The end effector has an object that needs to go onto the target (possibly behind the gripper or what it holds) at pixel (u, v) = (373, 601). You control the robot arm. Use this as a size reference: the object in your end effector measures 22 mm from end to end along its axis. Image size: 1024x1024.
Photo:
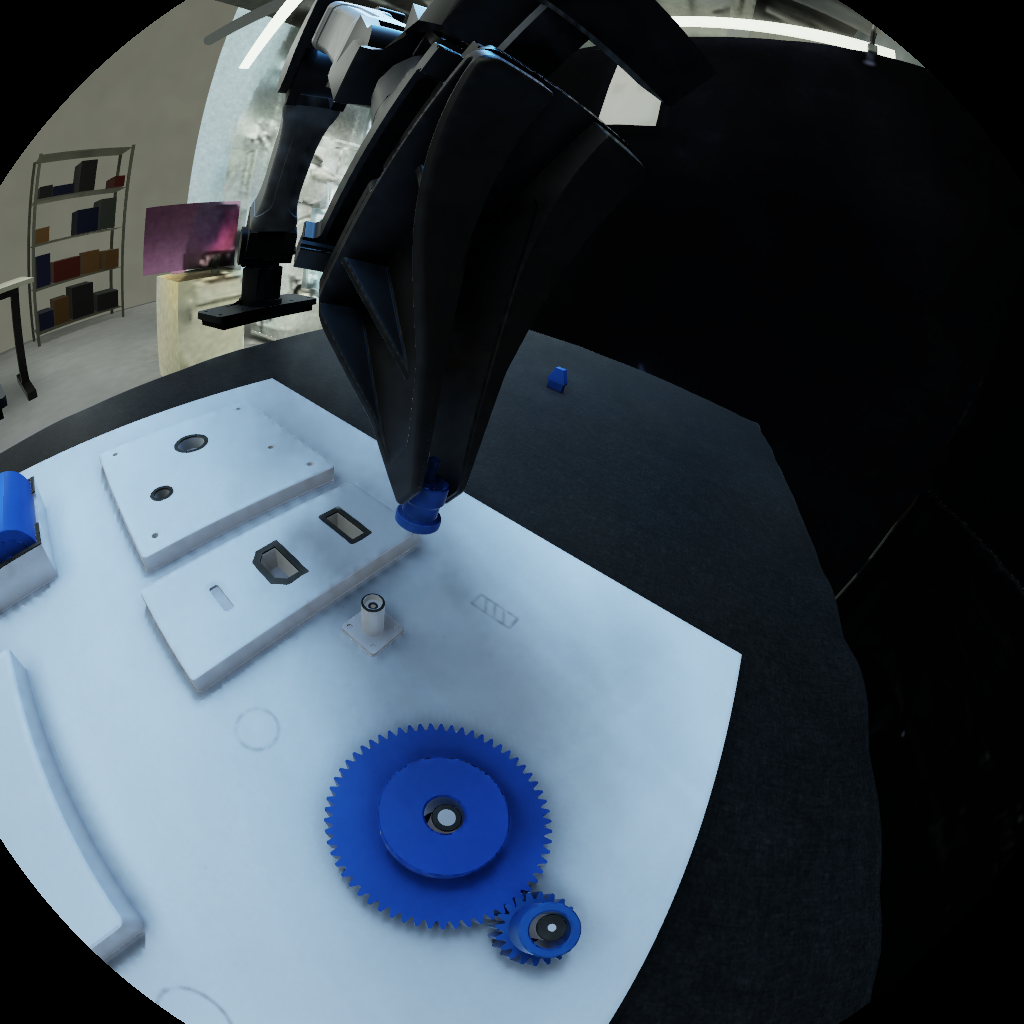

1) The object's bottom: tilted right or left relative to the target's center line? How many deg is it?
Left, 7°

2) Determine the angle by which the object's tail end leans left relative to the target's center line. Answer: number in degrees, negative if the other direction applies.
-7

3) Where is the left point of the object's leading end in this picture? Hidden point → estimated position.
(394, 517)

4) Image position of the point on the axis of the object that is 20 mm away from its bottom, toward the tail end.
(432, 465)

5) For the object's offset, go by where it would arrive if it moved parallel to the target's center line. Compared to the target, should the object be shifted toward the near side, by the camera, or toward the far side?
Toward the near side, 9.1 mm.

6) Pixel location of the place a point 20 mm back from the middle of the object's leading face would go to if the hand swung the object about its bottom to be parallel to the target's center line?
(424, 468)

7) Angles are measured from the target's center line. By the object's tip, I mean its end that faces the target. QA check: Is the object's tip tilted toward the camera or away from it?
The tip is tilted 7° toward the camera.

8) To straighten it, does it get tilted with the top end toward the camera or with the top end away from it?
Top toward

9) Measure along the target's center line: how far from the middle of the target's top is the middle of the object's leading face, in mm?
29.9 mm

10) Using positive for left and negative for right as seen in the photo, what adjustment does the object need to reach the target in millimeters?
+12.4 mm

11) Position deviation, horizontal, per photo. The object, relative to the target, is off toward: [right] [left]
Right

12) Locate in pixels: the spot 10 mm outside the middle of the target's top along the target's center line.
(373, 582)

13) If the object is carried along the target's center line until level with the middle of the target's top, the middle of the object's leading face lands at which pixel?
(408, 585)

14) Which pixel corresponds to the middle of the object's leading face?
(416, 521)

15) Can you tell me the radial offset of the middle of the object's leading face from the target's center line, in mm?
15.4 mm
